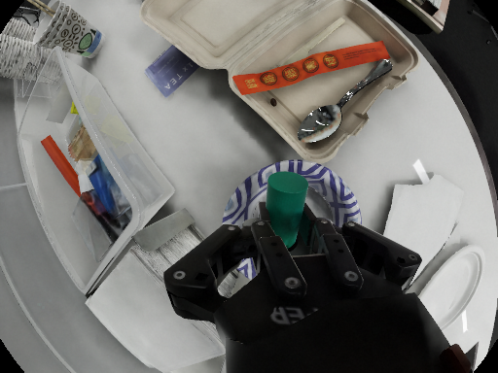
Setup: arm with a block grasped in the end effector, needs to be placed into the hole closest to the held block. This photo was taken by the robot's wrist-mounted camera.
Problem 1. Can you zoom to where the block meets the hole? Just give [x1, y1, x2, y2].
[210, 170, 320, 280]
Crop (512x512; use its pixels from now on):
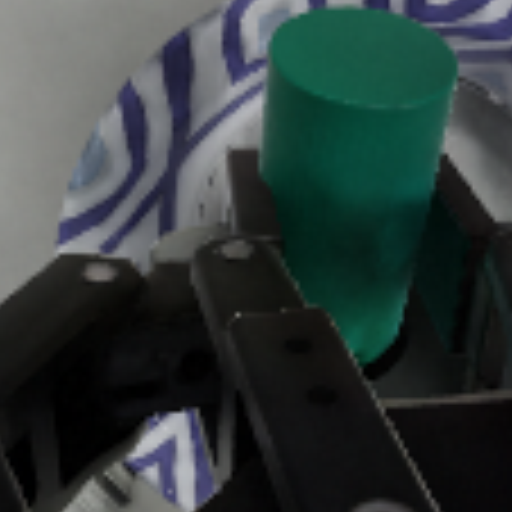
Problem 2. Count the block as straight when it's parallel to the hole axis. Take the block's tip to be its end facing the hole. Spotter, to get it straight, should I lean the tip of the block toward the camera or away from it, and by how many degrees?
Toward the camera, 10°
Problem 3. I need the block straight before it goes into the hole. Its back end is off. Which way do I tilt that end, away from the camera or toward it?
Away from the camera.
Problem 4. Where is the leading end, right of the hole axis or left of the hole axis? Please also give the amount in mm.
0.0 mm
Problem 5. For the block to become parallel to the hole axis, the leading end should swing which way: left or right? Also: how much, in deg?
right, 15 deg
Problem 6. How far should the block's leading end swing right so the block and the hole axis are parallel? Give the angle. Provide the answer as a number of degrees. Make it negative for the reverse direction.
15
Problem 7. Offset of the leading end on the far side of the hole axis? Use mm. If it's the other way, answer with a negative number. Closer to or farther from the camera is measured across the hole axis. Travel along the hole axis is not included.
-0.4
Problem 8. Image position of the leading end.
(322,312)
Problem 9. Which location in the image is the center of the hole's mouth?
(327,339)
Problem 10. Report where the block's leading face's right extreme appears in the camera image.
(397,309)
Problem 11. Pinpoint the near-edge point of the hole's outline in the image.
(338,394)
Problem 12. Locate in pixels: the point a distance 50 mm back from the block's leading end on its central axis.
(360,99)
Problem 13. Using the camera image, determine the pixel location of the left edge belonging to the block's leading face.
(245,314)
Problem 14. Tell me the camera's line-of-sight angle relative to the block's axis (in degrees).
43 deg
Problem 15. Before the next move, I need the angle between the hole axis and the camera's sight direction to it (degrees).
50 deg
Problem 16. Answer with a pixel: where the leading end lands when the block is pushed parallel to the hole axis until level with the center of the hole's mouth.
(328,340)
